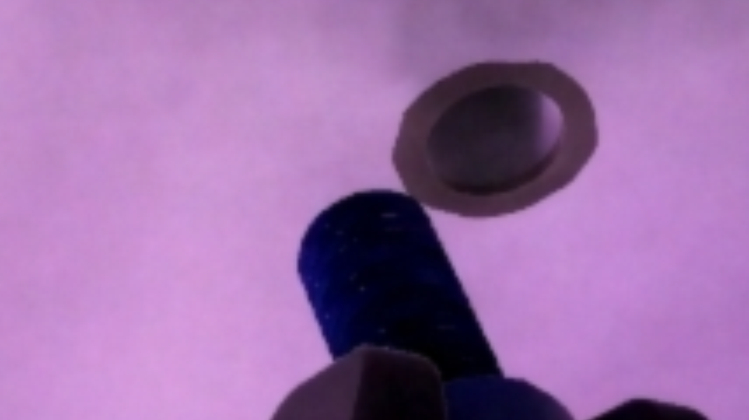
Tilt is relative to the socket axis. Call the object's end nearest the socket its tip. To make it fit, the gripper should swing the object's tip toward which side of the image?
Right

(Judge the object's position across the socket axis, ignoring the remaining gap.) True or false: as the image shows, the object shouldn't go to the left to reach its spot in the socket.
True

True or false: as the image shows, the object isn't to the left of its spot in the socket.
False

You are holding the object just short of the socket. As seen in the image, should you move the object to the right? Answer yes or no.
Yes

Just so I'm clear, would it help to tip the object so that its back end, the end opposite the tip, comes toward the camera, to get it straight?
No

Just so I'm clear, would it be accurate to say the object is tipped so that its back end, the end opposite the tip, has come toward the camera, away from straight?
Yes

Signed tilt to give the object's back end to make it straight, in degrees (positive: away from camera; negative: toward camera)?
+6.7°

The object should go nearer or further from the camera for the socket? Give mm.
Further, 5 mm.
